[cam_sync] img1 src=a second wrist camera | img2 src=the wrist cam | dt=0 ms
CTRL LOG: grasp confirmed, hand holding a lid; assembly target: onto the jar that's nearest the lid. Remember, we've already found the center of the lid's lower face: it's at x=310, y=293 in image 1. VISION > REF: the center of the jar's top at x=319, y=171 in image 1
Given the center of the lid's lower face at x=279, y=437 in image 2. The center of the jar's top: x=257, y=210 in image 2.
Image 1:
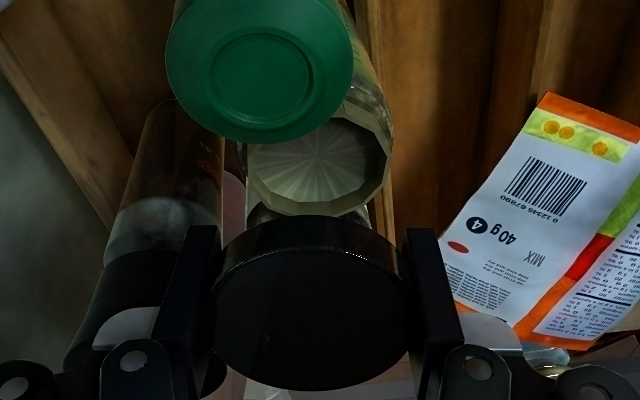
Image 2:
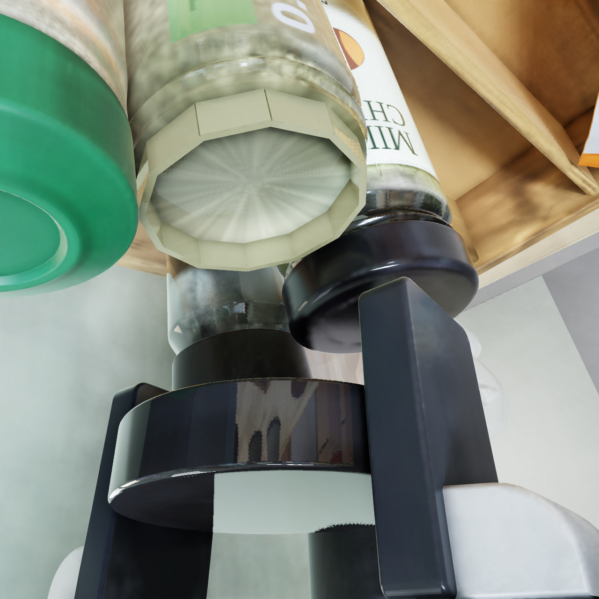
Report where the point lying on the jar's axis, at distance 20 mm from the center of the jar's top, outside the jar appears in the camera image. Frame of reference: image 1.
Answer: x=326, y=221

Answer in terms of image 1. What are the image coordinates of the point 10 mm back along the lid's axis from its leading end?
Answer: x=310, y=325

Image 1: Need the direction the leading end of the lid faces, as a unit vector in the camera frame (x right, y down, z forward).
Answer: [0.00, -0.59, 0.81]

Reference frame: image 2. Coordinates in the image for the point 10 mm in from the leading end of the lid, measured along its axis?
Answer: x=278, y=503

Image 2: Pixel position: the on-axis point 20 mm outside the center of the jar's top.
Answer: x=275, y=302

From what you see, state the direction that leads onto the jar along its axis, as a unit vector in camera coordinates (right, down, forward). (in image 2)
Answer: [-0.19, -0.87, 0.46]

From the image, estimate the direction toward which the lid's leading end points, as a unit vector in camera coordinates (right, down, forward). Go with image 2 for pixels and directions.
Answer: [-0.02, -0.85, 0.53]

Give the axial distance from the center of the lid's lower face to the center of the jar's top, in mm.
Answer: 42 mm

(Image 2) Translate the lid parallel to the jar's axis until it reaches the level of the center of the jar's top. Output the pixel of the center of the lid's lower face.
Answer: x=241, y=229

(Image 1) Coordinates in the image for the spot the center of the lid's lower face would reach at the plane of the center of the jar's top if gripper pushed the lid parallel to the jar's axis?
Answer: x=299, y=177

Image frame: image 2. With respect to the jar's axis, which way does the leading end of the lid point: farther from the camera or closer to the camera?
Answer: Farther

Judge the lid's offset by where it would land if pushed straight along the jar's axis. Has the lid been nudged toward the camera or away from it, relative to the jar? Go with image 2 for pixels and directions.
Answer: Away from it

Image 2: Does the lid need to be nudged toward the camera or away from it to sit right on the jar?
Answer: Toward it

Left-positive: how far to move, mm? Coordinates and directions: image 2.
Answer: -4 mm

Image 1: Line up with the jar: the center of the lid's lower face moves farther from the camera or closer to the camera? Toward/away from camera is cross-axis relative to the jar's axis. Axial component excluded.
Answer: Closer
